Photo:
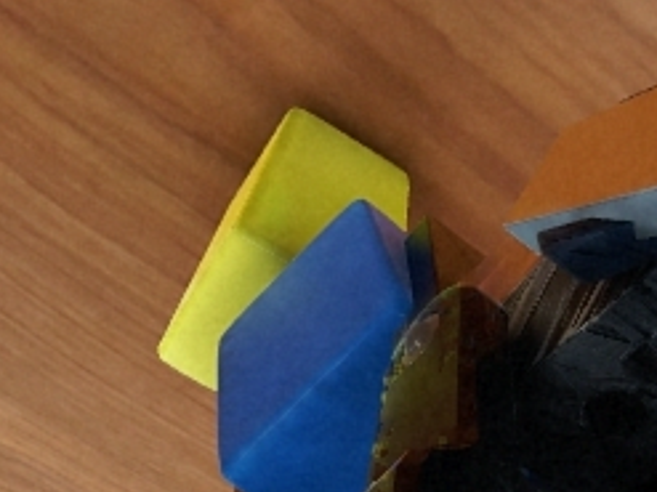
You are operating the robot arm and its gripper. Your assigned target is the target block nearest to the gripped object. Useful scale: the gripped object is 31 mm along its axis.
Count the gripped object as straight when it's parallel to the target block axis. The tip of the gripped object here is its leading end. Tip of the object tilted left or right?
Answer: Left

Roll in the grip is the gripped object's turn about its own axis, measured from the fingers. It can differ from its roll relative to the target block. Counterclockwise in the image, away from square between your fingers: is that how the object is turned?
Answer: No

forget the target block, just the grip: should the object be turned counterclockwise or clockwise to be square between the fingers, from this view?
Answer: counterclockwise

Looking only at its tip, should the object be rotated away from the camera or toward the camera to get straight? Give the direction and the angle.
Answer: Toward the camera, 5°

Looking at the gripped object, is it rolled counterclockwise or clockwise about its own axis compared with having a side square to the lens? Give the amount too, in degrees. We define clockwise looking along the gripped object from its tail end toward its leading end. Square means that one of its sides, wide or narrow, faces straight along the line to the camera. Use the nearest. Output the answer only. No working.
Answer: counterclockwise, 32°

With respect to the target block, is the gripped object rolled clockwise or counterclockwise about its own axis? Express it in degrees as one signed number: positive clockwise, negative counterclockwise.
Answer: 13

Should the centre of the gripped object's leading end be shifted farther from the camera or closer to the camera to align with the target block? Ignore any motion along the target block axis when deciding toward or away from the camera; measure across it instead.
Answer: farther

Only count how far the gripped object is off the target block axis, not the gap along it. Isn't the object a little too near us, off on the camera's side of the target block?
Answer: Yes

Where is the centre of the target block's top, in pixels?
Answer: [272, 344]

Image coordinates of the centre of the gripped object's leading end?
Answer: [361, 327]

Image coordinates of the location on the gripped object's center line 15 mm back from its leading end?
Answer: [378, 385]

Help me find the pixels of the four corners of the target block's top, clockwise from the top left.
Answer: [233, 225], [404, 324], [307, 444], [151, 360]

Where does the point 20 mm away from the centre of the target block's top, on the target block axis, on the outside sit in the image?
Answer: [248, 425]

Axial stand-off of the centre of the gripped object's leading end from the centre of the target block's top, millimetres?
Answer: 4.4 mm

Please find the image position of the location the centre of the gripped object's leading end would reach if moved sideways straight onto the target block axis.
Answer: [267, 360]

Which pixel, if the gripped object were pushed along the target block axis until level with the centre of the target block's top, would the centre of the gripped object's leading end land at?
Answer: [363, 311]

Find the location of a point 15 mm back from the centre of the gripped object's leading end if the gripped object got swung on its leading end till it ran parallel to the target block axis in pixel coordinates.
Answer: [352, 389]
